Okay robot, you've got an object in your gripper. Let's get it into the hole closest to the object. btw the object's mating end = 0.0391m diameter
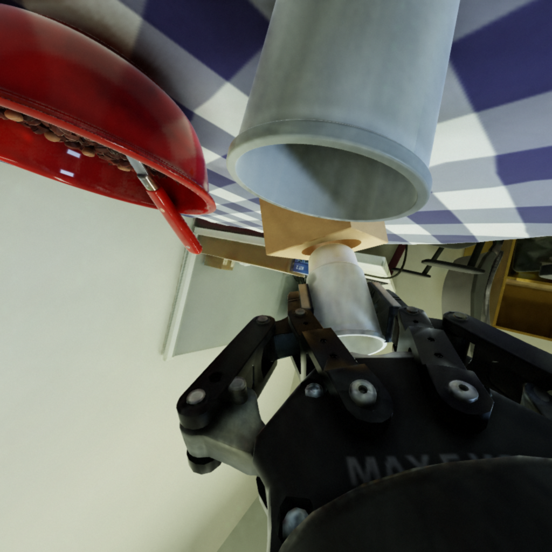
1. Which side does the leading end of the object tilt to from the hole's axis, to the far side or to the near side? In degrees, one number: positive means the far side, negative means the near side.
27
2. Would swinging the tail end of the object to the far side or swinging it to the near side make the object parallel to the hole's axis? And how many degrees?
Far side, 27°
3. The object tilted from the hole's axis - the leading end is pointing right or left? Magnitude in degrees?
0°
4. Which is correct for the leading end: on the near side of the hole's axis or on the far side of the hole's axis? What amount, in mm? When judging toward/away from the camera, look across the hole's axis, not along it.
Hard to tell from this view: probably between 14.0 mm to the near side and 2.0 mm to the far side. I'd look again from closer, or from another side.
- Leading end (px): (330, 255)
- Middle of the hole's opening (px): (330, 248)
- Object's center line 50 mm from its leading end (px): (340, 318)
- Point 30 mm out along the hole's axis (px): (337, 287)
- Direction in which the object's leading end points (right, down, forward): [0.00, -0.83, 0.56]
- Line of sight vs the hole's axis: 78°
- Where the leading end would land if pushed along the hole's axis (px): (329, 246)
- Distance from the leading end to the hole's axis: 5.9 mm
